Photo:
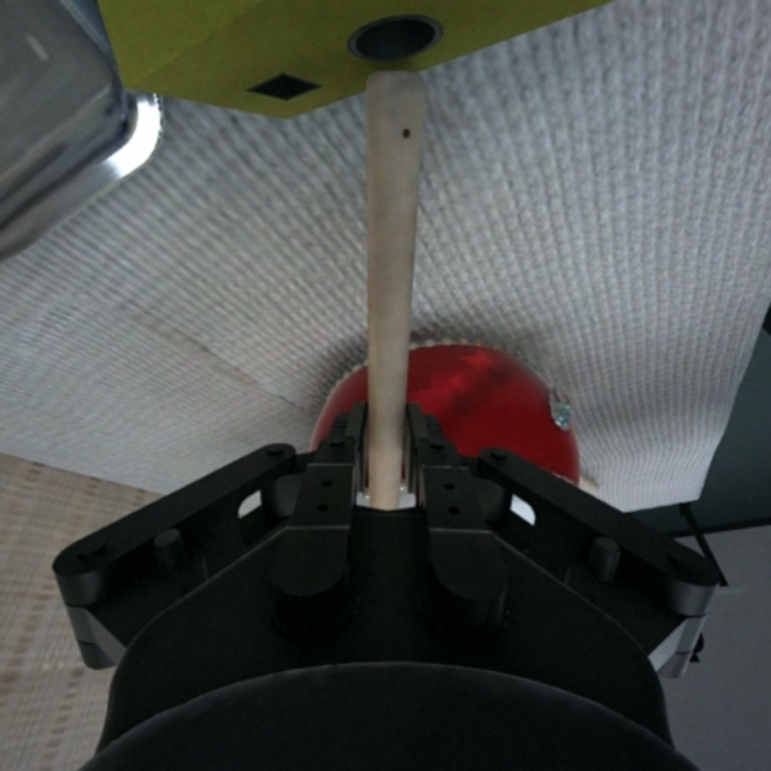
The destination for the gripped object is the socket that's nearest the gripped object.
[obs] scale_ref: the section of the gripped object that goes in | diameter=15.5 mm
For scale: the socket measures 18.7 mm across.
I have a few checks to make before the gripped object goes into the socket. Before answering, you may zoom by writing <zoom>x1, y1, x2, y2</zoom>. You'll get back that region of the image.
<zoom>150, 0, 520, 370</zoom>
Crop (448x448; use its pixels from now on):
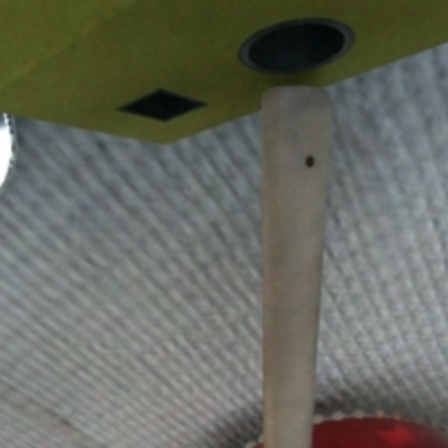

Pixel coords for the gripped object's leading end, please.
(297, 88)

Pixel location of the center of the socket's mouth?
(296, 49)

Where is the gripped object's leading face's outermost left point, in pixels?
(262, 88)

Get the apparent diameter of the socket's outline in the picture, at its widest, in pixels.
98 px

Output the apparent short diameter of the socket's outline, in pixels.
44 px

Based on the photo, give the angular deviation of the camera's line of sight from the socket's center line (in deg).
70.8°

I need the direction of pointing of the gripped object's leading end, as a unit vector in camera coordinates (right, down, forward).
[0.02, -0.83, -0.55]

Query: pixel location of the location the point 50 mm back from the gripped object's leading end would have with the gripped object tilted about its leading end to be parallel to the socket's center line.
(314, 330)

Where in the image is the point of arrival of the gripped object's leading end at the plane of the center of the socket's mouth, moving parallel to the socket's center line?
(295, 68)

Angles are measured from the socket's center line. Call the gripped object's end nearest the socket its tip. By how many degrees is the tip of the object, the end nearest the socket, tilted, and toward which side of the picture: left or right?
7.4° to the right

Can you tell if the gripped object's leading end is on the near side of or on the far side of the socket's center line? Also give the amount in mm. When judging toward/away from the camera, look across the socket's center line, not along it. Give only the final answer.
Far side, 9 mm

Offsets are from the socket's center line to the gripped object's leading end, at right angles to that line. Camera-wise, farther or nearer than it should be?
Farther

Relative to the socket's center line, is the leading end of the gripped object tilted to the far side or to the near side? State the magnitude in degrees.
Near side, 9.2°

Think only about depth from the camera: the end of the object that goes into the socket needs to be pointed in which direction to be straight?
Away from the camera
